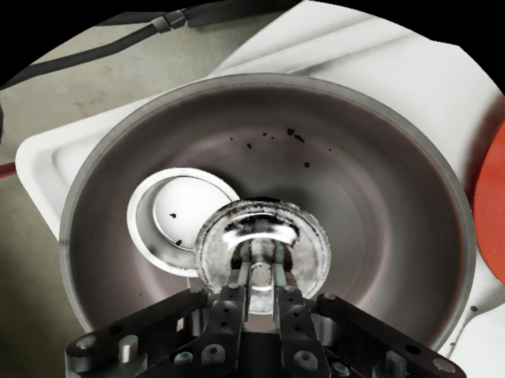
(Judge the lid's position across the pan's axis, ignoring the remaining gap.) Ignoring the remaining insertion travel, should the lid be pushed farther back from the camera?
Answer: Yes.
